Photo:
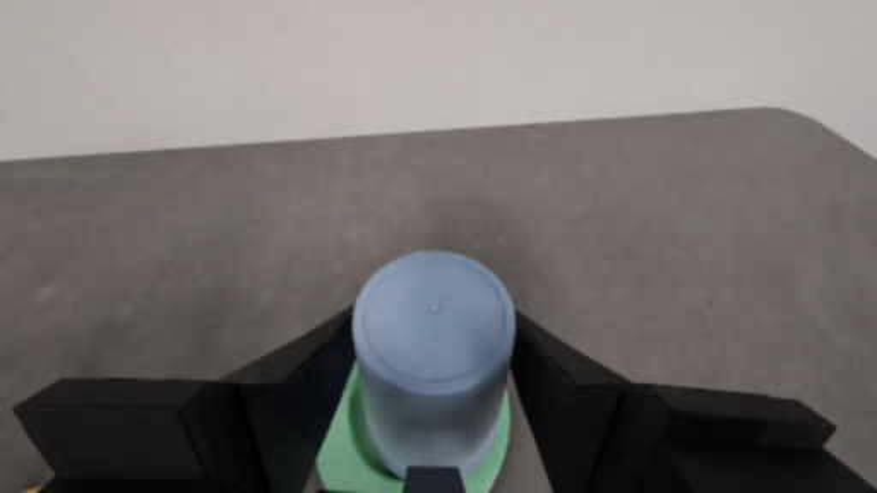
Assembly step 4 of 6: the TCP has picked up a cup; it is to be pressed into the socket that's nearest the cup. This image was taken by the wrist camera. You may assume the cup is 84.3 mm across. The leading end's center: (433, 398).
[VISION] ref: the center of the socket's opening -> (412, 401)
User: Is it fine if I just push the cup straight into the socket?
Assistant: No. Swing the cup's rear end 12 degrees down in the image, pivoting on its leading end. Move the cup 14.3 mm left. Then slide it straight in.
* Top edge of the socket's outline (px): (415, 336)
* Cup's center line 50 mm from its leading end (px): (433, 368)
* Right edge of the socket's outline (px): (475, 401)
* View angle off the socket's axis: 5 degrees
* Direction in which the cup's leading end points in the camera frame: [-0.02, 0.71, 0.71]
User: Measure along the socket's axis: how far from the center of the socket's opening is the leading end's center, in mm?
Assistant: Hard to tell when looking along the axis: probably 10 to 33 mm. A look from the side would help.
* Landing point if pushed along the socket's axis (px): (433, 400)
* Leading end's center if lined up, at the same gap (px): (410, 399)
